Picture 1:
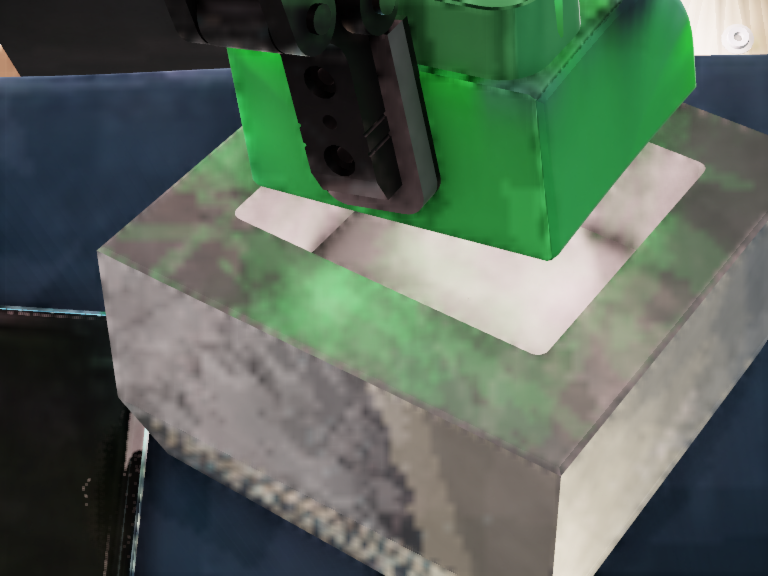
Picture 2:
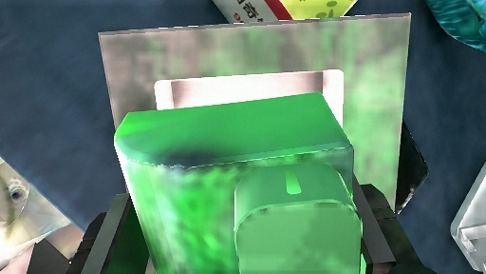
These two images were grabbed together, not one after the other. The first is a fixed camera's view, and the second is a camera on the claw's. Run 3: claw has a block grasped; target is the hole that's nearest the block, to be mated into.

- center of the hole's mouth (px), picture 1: (471, 189)

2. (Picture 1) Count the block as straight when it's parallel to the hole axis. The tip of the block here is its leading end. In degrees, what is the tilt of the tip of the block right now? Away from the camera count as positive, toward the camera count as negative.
-5°

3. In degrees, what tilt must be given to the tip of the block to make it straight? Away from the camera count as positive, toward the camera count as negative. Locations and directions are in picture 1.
+5°
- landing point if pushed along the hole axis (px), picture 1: (474, 164)
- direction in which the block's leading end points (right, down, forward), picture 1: [0.12, 0.78, 0.61]
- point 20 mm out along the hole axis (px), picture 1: (474, 109)
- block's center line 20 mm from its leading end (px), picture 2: (235, 227)
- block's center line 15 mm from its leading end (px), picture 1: (468, 71)
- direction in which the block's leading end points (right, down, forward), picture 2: [-0.01, -0.45, 0.89]

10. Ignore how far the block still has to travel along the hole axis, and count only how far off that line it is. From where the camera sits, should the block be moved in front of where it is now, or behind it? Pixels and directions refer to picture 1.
in front

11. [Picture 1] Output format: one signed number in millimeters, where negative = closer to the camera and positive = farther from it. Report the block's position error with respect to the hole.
7.7
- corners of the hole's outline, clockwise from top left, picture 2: (153, 80), (343, 68), (338, 246), (177, 256)
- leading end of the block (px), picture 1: (475, 136)
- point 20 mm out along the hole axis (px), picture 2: (256, 196)
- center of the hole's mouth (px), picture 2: (253, 170)

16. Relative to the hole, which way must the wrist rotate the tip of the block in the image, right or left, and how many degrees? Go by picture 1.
Left, 7 degrees

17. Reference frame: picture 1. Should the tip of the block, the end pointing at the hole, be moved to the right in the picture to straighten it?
No
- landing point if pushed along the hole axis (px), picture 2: (236, 180)
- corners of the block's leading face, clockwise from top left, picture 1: (248, 184), (409, 29), (699, 88), (555, 265)
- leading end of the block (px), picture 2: (235, 189)

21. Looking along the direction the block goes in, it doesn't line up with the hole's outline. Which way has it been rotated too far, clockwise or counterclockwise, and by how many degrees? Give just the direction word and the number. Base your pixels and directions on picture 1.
counterclockwise 3

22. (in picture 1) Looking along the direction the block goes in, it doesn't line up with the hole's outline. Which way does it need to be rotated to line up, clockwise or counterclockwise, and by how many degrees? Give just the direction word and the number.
clockwise 3

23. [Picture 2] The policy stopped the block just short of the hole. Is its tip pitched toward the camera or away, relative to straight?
Its tip is pitched toward the camera.

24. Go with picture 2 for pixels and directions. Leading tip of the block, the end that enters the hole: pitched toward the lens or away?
Toward the lens

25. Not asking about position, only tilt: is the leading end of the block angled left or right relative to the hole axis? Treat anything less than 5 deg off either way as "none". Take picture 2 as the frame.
none
